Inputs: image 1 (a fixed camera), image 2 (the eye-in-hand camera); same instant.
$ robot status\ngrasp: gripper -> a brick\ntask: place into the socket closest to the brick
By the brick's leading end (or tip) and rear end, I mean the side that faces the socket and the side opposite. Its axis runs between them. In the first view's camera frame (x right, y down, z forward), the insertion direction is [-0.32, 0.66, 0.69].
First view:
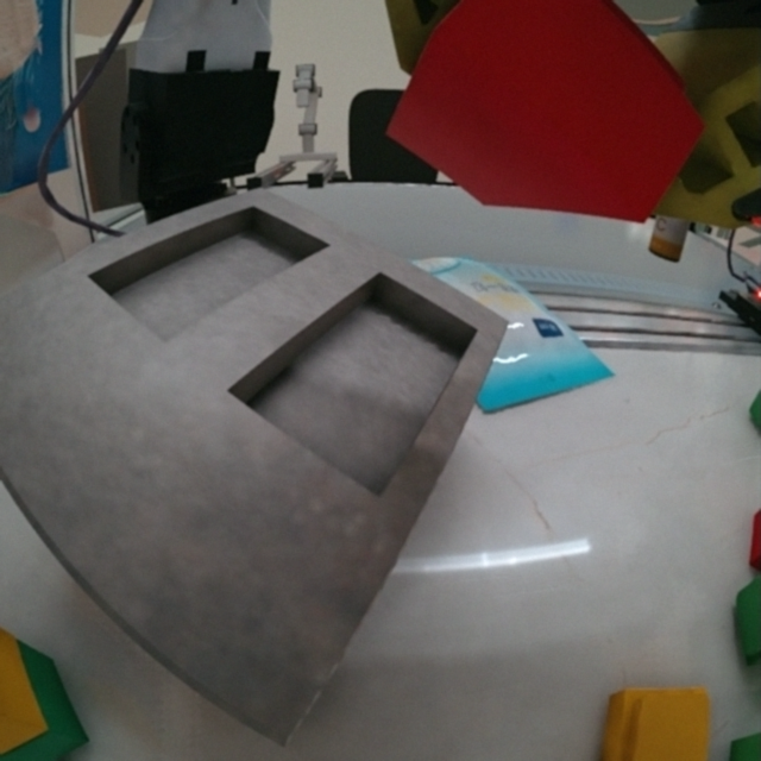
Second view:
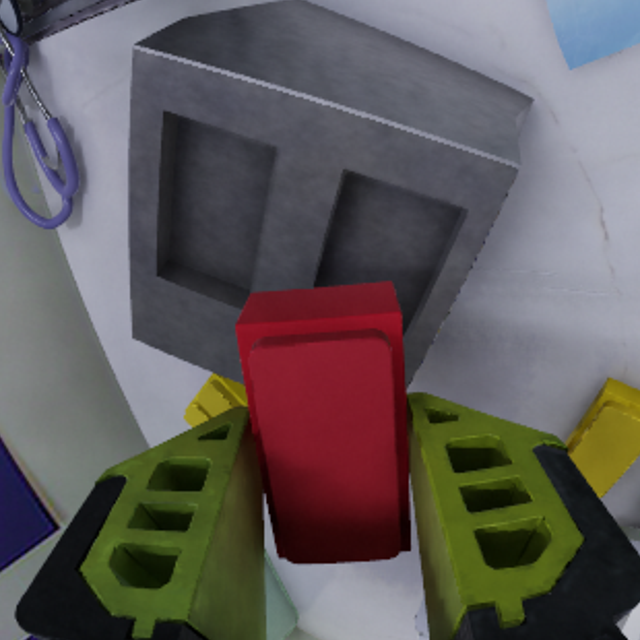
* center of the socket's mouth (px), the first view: [380, 352]
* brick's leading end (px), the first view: [471, 155]
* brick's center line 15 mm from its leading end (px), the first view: [516, 99]
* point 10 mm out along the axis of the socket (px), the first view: [394, 321]
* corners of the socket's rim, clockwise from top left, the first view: [226, 390], [380, 271], [478, 329], [380, 497]
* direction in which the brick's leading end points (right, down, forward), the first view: [-0.57, 0.75, 0.33]
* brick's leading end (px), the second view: [333, 410]
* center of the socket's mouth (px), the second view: [373, 278]
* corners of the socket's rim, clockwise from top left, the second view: [343, 168], [469, 209], [396, 363], [297, 330]
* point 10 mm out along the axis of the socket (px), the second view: [367, 300]
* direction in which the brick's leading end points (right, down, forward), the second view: [0.04, -0.13, 0.99]
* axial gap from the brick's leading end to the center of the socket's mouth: 50.9 mm
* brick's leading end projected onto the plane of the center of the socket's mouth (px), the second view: [374, 279]
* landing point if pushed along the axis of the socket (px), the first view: [381, 352]
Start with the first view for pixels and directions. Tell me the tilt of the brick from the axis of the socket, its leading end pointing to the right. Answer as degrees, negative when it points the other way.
-12
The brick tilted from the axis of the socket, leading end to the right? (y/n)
no
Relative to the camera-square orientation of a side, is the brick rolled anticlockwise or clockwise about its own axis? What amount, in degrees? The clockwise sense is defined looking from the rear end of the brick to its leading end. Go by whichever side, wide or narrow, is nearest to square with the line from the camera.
anticlockwise, 9 deg
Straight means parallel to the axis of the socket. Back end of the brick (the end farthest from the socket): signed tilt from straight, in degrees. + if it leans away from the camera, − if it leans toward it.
24°
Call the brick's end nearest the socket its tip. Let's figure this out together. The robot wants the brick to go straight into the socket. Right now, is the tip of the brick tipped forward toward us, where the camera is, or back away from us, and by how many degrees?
Forward toward us, 24 degrees.
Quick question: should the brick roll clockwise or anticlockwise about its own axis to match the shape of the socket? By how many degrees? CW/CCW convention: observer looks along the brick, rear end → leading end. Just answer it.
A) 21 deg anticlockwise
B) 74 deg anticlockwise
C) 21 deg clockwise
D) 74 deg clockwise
C
